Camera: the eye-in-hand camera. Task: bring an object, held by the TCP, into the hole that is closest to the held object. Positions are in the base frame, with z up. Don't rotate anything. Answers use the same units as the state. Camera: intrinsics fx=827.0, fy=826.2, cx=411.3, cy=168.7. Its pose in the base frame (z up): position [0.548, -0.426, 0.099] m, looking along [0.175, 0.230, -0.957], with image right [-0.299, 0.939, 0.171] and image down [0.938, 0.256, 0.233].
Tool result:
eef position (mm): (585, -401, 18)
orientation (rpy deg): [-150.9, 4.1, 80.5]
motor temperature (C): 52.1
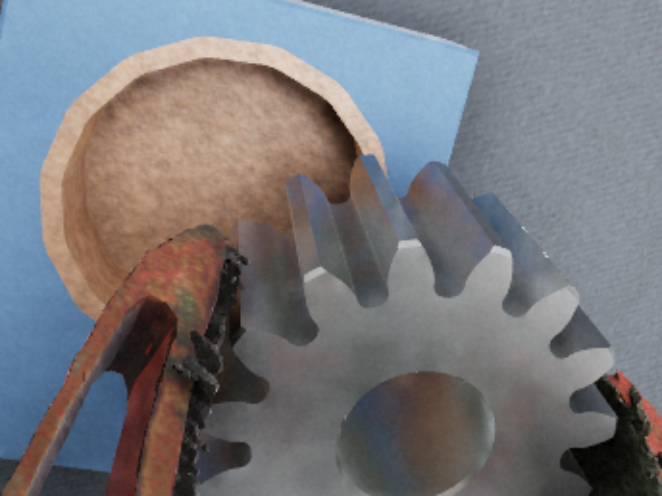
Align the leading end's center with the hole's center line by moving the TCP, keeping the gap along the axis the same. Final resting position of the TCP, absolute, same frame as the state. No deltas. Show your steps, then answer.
Now at (585, -401, 18)
Move by (-2, -21, 0)
x: 585 - 2 = 583
y: -401 - 21 = -422
z: 18 + 0 = 18
So: (583, -422, 18)
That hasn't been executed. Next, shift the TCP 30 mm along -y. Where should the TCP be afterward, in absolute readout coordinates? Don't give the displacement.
(585, -431, 18)
